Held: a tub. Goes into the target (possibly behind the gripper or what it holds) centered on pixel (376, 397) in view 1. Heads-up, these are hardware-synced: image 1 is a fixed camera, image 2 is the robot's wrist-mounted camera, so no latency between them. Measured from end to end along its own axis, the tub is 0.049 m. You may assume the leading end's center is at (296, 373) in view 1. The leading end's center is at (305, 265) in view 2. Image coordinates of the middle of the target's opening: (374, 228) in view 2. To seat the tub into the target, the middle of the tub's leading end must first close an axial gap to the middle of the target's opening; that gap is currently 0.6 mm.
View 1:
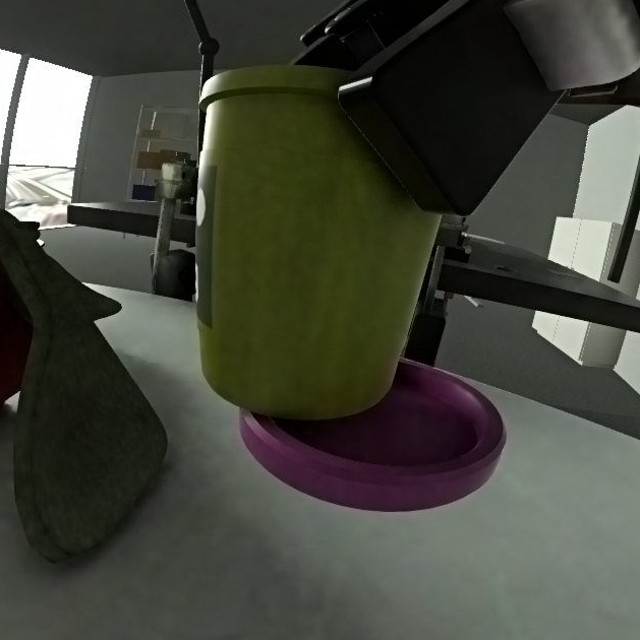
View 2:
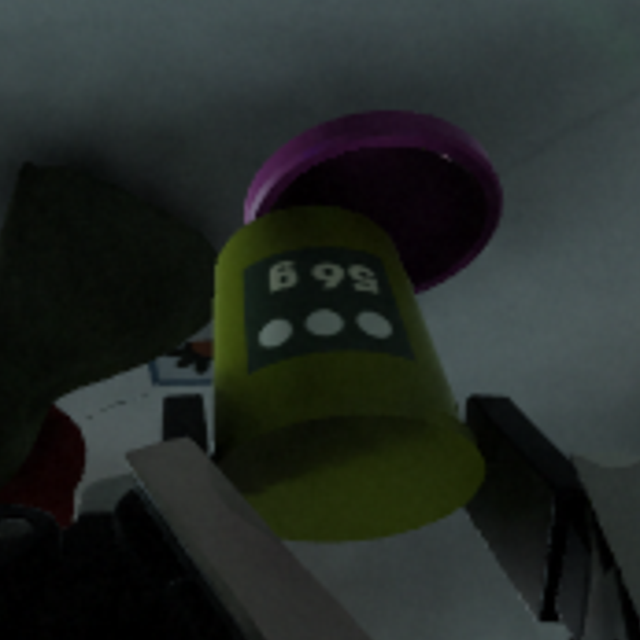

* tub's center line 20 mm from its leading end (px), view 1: (306, 271)
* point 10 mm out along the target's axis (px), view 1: (385, 347)
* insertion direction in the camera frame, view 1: [-0.18, 0.96, 0.23]
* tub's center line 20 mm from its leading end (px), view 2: (315, 344)
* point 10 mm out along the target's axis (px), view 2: (382, 266)
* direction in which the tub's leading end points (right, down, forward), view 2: [0.00, -0.75, 0.66]
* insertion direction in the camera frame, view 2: [-0.01, -0.74, 0.67]
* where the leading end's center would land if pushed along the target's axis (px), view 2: (304, 262)
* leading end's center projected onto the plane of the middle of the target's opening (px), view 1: (296, 376)
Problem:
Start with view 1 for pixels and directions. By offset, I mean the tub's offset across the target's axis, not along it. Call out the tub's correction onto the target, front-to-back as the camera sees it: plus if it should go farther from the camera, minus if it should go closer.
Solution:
-5 mm
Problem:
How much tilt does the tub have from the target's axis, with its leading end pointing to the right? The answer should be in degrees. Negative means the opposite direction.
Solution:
1
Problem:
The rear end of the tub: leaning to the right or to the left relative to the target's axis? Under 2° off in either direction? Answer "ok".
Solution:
ok
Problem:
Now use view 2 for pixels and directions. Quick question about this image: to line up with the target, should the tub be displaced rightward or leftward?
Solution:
It should be displaced rightward.
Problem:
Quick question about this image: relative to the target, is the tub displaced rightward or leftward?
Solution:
It's displaced leftward.
